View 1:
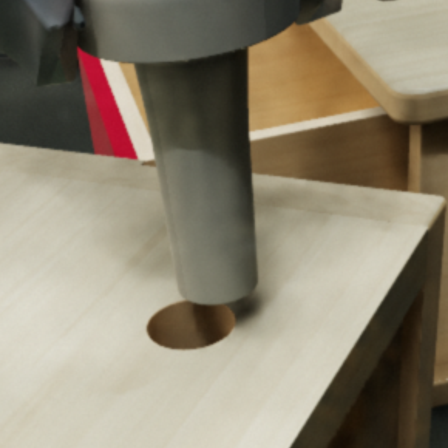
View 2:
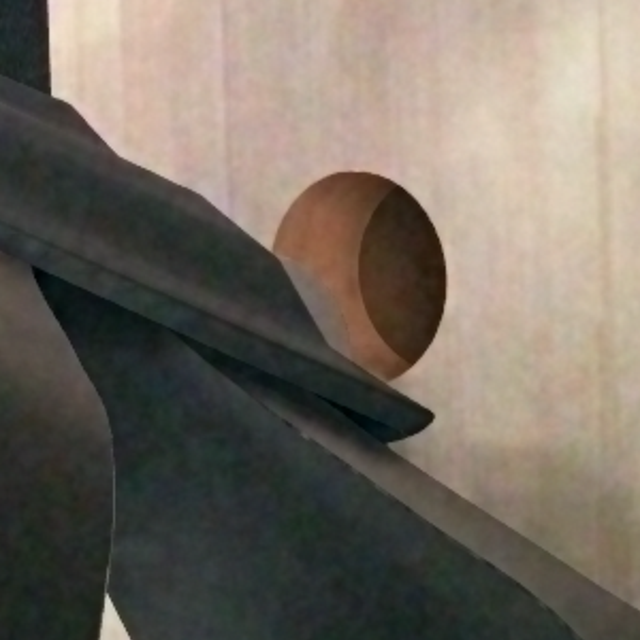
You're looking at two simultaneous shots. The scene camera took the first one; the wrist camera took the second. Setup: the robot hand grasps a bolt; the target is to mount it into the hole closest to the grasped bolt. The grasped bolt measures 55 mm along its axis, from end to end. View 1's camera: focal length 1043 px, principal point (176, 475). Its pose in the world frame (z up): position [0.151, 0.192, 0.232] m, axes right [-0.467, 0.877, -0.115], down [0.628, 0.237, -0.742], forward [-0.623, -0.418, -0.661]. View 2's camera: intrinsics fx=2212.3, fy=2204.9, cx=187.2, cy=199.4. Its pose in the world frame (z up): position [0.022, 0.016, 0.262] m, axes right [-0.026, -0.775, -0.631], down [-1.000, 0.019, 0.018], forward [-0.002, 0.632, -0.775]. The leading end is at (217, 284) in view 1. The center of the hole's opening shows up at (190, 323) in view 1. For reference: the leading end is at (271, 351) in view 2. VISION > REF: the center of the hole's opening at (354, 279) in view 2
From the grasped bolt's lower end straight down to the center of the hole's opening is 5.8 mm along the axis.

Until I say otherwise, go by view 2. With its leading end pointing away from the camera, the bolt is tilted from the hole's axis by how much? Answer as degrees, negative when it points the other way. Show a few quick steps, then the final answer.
If it were straight, the bolt would be seen about 37° from end-on
It's seen about 36° from end-on
Its rear end leans 37 - 36 = 1° nearer to the camera, so its leading end points further from the camera
So: +1

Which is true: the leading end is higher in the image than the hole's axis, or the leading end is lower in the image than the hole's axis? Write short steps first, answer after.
Leading end at (271, 351), hole at (354, 279)
Gap along the axis ≈ 5.8 mm
Pushed straight in, it lands at (317, 346)
Its miss has a component of 63.2 px toward the bottom of the picture
Scale that way ≈ 13.43 px/mm
Offset = 63.2 / 13.43 = 4.7 mm
So: Lower

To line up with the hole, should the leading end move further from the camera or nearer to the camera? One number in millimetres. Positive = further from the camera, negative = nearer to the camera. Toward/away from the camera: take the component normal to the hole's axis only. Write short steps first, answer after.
View 2: leading end at (271, 351), hole at (354, 279)
View 1: leading end at (217, 284), hole at (190, 323)
Let g be the gap along the axis, d the offset away from view 2's camera, and s the offset downward in view 2
s ≈ 4.7 mm
In view 2 it looks 6.5 mm out along the axis: 0.57 g + 0.82 d - 0.02 s = 6.5
In view 1 it looks 6.2 mm out along the axis: 0.84 g - 0.24 d + 0.49 s = 6.2
Solving: g = 5.8 mm, d = 4.0 mm
So: -4.0

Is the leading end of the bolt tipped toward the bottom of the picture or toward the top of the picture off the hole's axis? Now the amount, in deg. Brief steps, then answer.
Leading end at (271, 351)
10 mm back along its center line: (187, 363)
If it were straight, that would be at (184, 361)
The difference has a component of 2.1 px toward the bottom of the picture
At about 14.43 px/mm, that's 2.1 / 14.43 = 0.1 mm
Its rear end leans asin(0.1 / 10) = 1° that way, so its leading end points toward the top of the picture
So: Up, 1 degree
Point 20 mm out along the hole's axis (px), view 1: (178, 223)
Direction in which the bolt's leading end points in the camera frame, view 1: [0.13, 0.75, 0.64]
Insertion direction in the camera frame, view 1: [0.11, 0.74, 0.66]
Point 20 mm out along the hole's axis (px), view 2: (183, 292)
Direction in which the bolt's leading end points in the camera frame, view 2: [0.61, -0.03, 0.79]
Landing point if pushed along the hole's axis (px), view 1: (220, 312)

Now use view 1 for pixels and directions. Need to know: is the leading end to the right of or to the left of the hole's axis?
Right
